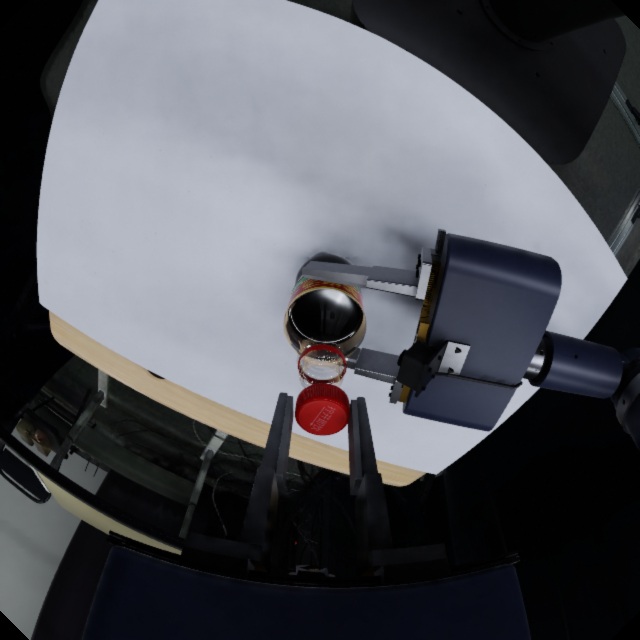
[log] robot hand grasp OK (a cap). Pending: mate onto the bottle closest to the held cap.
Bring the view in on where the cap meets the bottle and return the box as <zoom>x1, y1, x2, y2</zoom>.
<zoom>260, 330, 360, 430</zoom>
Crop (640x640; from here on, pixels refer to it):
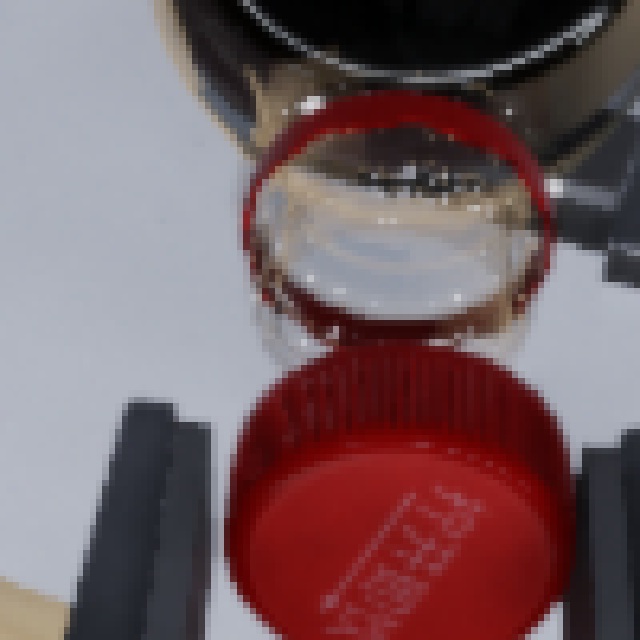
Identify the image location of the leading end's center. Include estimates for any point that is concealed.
(402, 470)
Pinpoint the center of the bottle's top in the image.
(392, 323)
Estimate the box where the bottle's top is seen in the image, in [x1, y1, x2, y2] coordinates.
[254, 218, 528, 418]
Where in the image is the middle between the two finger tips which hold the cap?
(393, 499)
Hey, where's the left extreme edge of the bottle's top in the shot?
(254, 314)
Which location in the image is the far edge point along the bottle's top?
(386, 419)
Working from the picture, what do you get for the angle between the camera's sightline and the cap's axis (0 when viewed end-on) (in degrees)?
40.6°
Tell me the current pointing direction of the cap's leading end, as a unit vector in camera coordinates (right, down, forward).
[0.03, -0.42, 0.91]
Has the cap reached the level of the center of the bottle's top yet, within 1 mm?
no
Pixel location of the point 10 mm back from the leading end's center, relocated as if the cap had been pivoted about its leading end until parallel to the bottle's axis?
(397, 556)
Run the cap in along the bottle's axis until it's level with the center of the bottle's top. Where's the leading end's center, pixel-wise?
(408, 369)
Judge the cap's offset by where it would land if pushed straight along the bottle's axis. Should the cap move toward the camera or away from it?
toward
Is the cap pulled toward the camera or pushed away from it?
pushed
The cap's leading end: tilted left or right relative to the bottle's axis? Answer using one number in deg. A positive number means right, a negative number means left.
-0.7
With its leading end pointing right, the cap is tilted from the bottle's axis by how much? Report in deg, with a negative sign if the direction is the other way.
-0.7
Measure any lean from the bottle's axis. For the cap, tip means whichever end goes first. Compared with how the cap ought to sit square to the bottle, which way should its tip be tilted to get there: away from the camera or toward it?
Toward it
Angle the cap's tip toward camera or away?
toward
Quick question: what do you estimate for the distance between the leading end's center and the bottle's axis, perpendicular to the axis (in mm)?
6 mm
